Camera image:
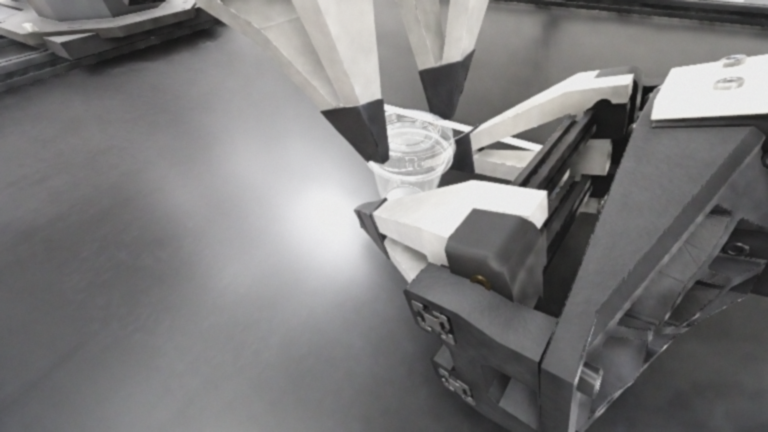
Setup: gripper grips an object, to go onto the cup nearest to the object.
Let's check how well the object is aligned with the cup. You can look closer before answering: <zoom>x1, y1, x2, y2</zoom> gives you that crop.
<zoom>290, 60, 490, 260</zoom>
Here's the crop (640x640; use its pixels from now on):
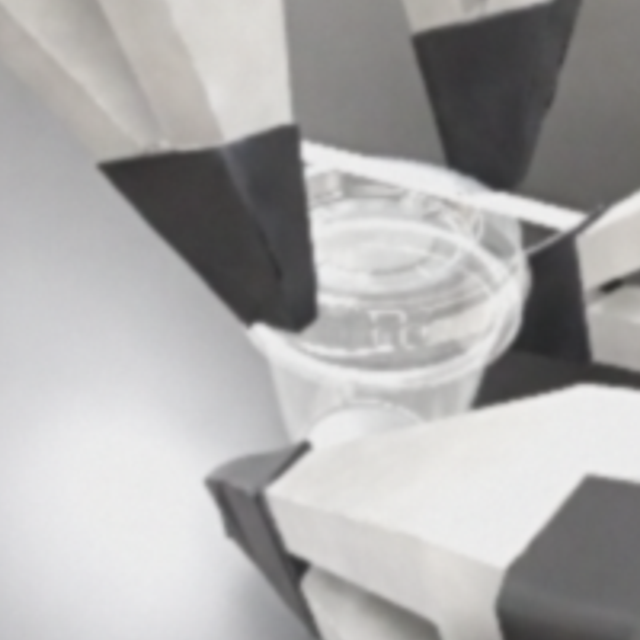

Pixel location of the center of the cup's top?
[379, 291]

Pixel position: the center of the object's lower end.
[372, 265]

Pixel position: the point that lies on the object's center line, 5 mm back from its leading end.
[373, 236]

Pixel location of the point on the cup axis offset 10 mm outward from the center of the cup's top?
[382, 234]

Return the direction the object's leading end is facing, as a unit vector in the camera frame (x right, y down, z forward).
[0.01, 0.69, 0.72]

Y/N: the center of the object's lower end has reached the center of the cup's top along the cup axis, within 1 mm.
No

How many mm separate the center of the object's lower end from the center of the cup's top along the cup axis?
3 mm

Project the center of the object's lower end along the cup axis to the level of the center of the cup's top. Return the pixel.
[371, 283]

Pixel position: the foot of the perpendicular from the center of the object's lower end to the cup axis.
[380, 273]

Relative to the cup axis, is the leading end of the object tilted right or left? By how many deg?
Left, 0.3°

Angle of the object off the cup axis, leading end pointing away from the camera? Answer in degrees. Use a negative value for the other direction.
-1.3

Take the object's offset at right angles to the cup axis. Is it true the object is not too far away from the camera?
No

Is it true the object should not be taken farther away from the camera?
Yes
